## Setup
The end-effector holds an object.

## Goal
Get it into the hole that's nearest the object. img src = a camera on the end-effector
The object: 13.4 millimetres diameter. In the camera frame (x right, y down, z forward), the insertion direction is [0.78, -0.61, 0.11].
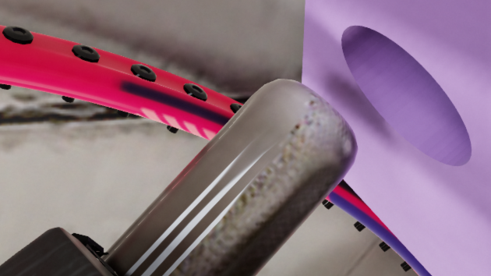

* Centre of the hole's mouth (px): (402, 96)
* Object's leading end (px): (322, 109)
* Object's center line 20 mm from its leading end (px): (198, 243)
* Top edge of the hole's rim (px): (344, 30)
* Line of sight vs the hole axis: 70°
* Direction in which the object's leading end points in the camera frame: [0.68, -0.72, 0.11]
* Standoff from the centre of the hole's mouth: 4.3 mm
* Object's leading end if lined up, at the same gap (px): (368, 124)
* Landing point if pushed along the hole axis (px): (351, 85)
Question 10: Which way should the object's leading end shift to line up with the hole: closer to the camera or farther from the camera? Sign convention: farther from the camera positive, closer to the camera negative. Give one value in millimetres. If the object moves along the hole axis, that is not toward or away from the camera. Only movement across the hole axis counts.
-9.5
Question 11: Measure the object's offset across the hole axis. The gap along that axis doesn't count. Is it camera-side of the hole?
No.
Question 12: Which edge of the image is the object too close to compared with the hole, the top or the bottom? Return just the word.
top
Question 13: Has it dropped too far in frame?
No
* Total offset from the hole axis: 10.4 mm
